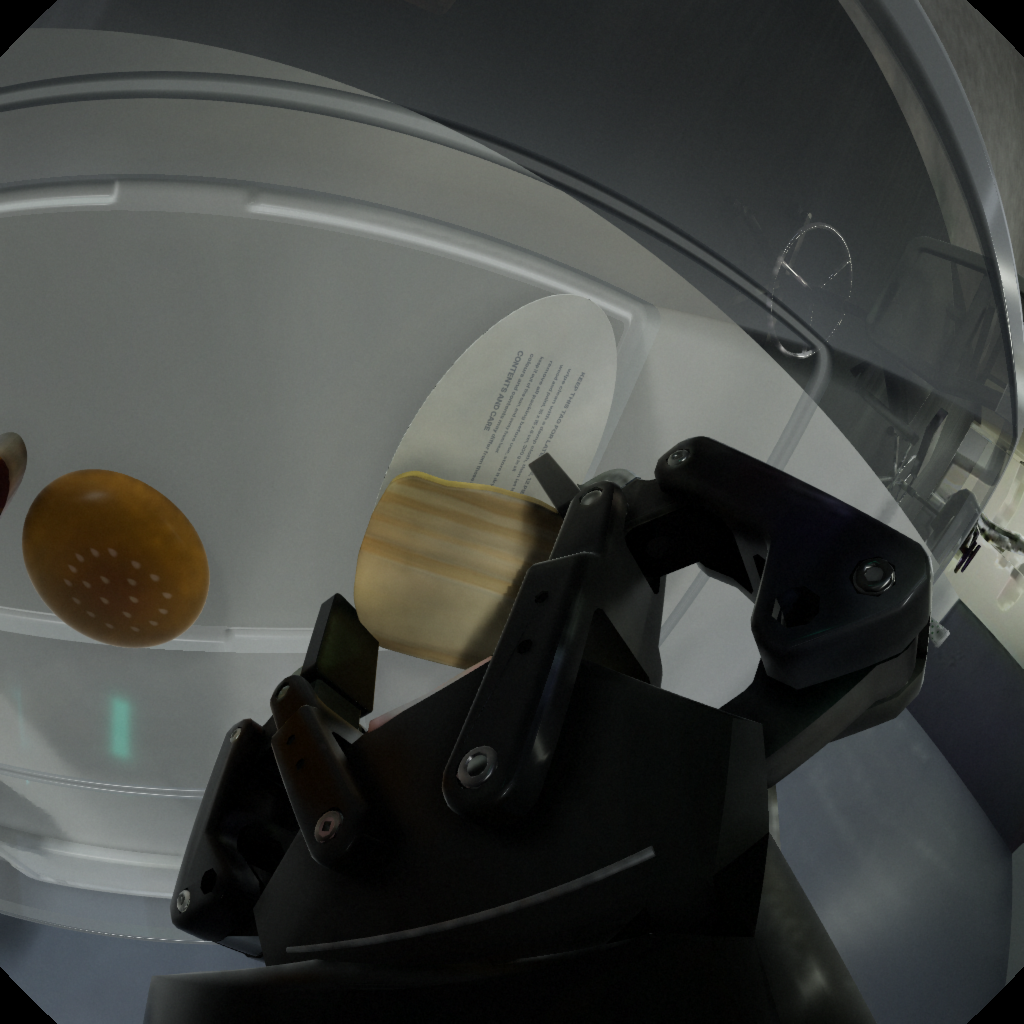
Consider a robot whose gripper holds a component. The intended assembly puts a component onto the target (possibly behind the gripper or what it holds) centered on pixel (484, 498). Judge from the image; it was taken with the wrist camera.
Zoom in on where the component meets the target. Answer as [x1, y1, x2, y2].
[210, 100, 820, 710]
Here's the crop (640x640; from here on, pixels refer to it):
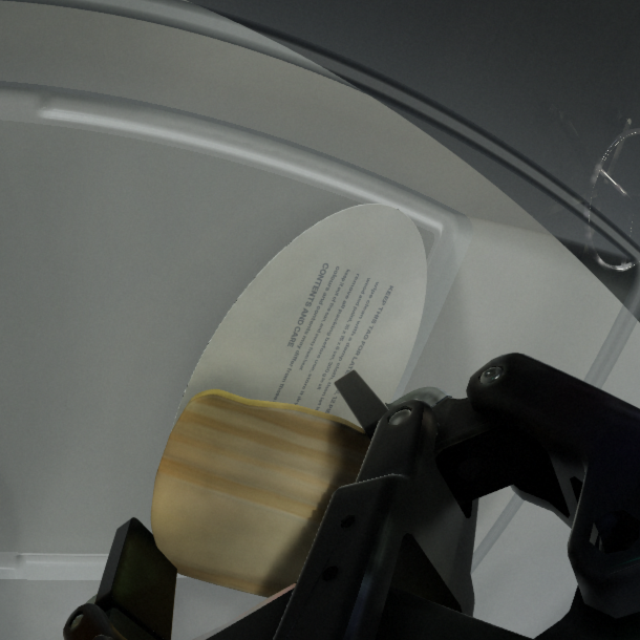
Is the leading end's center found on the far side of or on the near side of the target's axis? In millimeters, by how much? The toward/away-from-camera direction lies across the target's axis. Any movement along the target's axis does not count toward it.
far side, 9 mm
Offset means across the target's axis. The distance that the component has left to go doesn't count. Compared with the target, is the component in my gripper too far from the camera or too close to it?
It's too far from the camera.
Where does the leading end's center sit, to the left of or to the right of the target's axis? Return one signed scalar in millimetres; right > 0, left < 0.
-16
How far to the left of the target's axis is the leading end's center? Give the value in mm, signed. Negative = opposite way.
16
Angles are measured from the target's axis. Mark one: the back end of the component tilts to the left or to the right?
left
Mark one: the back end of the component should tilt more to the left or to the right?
right
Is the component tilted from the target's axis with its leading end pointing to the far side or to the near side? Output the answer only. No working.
far side
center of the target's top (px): (287, 417)
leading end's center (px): (268, 498)
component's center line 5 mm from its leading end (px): (269, 506)
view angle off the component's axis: 25°
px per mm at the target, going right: 3.1
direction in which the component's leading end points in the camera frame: [-0.10, -0.30, 0.95]
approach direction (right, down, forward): [-0.36, -0.58, 0.73]
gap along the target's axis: 19 mm
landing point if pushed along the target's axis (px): (251, 458)
